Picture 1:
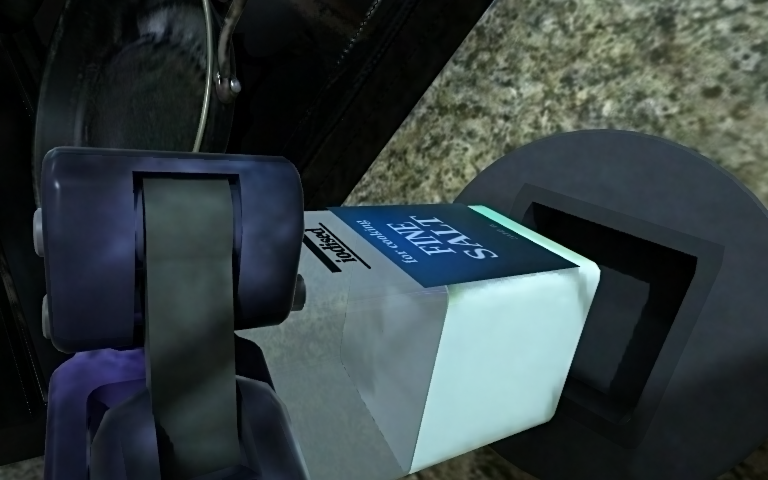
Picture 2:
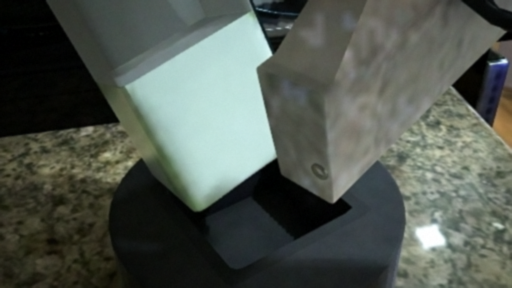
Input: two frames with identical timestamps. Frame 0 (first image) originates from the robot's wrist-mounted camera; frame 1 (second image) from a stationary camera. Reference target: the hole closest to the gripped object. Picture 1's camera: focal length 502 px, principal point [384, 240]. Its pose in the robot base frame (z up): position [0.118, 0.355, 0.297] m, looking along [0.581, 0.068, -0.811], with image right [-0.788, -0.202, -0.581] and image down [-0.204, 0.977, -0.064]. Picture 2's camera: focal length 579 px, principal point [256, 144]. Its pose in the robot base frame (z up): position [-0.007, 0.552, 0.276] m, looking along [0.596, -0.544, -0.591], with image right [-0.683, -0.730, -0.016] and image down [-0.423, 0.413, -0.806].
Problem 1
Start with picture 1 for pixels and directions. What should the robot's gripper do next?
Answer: Tilt the gripped object's tail end 2.1 degrees up in the image and 23.9 degrees closer to the camera, pivoting on its leading end. Roll it 2.0 degrees counterclockwise, as seen from its tail end. Shift the gripped object 4 mm down in the image and 20 mm closer to the camera. Then slide it straight in.
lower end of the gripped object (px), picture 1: [515, 306]
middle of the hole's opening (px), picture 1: [574, 307]
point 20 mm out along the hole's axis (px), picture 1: [561, 309]
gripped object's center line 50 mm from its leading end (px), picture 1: [426, 322]
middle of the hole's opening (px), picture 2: [256, 198]
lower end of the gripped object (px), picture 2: [226, 157]
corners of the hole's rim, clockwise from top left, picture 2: [163, 189], [273, 142], [354, 208], [234, 272]
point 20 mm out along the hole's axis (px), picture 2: [256, 171]
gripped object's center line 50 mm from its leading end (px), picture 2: [186, 82]
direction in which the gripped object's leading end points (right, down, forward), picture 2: [0.40, 0.80, 0.44]
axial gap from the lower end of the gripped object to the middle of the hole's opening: 22 mm
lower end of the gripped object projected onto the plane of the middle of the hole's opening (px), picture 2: [228, 186]
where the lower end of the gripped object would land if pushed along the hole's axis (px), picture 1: [531, 304]

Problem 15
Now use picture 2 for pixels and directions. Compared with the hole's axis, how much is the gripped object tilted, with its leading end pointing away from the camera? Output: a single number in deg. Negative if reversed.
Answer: -8.8

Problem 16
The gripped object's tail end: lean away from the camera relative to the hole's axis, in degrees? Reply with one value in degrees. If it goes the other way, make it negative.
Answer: 8.8
